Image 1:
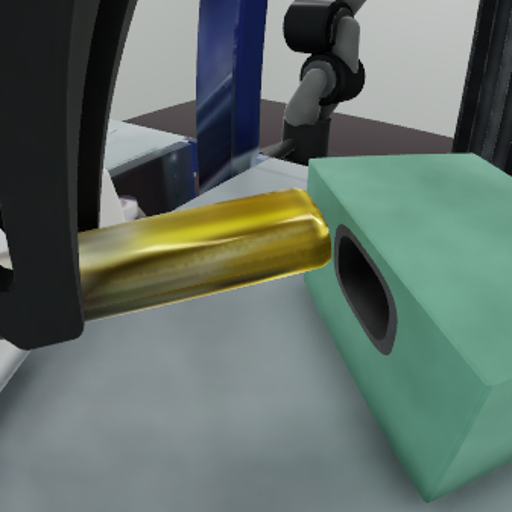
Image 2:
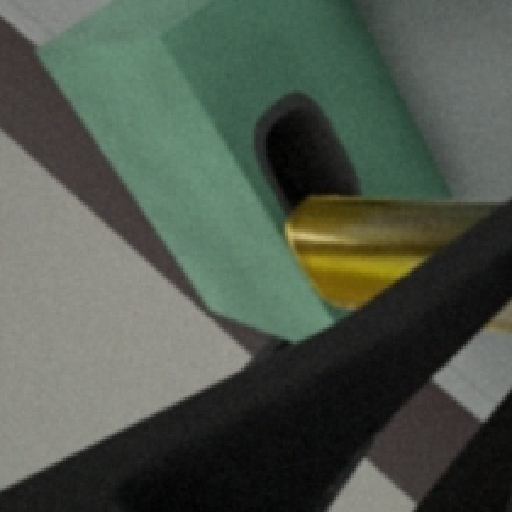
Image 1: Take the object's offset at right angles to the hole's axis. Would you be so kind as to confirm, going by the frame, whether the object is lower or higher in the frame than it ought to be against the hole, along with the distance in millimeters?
Higher, 14 mm

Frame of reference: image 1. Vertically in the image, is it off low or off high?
High

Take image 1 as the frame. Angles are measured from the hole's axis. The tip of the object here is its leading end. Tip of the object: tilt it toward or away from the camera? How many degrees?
Away, 3.1°

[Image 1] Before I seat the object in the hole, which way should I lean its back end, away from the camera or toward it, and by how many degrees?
Toward the camera, by 3.1 degrees.

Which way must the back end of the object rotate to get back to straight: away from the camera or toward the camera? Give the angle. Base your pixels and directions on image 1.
Toward the camera, 3.1°

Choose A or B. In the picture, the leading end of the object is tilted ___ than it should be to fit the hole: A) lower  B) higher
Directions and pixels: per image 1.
B

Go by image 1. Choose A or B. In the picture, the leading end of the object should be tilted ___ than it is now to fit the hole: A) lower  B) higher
A

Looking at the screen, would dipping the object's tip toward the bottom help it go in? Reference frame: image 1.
Yes
